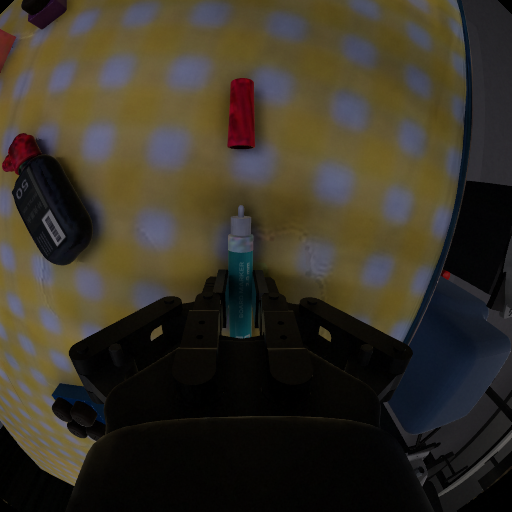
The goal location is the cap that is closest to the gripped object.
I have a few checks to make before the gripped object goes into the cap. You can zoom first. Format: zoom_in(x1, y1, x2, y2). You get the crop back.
zoom_in(150, 140, 310, 300)
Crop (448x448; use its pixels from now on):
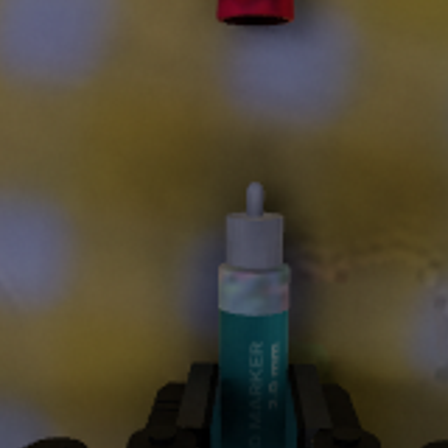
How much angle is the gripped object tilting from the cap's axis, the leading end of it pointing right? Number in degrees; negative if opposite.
1
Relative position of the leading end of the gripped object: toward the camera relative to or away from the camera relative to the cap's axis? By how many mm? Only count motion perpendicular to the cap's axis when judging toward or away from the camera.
Hard to tell from this view: somewhere between 13 mm toward and 5 mm away. A closer look or another angle would help.
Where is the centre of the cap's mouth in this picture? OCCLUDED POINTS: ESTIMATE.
(255, 20)
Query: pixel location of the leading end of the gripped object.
(255, 182)
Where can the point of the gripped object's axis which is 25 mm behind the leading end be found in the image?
(254, 295)
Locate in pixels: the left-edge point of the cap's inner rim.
(222, 20)
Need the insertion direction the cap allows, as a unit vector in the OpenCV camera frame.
[0.00, -0.96, -0.30]
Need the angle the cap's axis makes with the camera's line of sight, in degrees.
82
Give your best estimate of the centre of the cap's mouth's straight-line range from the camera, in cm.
14.7 cm
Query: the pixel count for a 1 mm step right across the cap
4.8
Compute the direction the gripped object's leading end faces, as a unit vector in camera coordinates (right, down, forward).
[0.02, -0.95, -0.30]
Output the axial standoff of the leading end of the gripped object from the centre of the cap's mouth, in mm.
35
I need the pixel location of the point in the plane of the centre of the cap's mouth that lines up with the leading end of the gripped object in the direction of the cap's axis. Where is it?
(255, 19)
